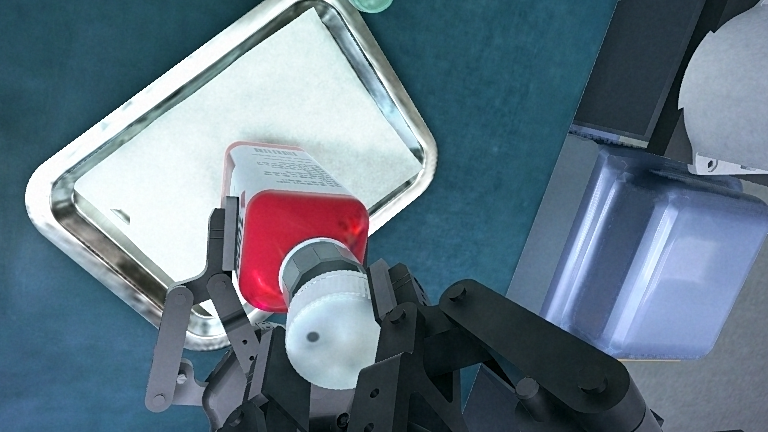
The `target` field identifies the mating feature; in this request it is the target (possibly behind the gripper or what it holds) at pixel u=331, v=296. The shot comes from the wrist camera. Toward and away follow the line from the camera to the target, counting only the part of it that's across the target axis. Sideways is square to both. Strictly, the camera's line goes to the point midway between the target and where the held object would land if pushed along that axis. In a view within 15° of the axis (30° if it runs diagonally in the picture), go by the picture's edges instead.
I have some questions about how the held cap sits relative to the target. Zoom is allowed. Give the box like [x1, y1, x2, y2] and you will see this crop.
[250, 220, 430, 400]
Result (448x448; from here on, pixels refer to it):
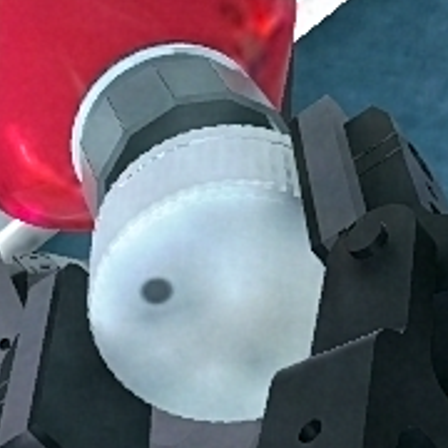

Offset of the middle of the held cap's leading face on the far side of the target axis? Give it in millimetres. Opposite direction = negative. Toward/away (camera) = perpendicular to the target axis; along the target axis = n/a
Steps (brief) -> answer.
Leading end at (228, 241), target at (201, 190)
Gap along the axis ≈ 13.3 mm
Pushed straight on, it lands at (204, 199)
Its miss has a component of 9.5 px away from the camera
Scale that way ≈ 5.17 px/mm
Offset = 9.5 / 5.17 = 1.8 mm
Final answer: 1.8

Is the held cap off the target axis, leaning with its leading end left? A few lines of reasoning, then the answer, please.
Leading end at (228, 241)
10 mm back along its center line: (231, 279)
If it were straight, that would be at (247, 275)
The difference has a component of 15.5 px left
At about 6.95 px/mm, that's 15.5 / 6.95 = 2.2 mm
Its rear end leans asin(2.2 / 10) = 13° that way, so its leading end points right
Final answer: No
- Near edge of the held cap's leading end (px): (171, 134)
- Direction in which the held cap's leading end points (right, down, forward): [-0.13, -0.36, 0.92]
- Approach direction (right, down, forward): [-0.36, -0.33, 0.87]
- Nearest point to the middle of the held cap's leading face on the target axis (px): (224, 231)
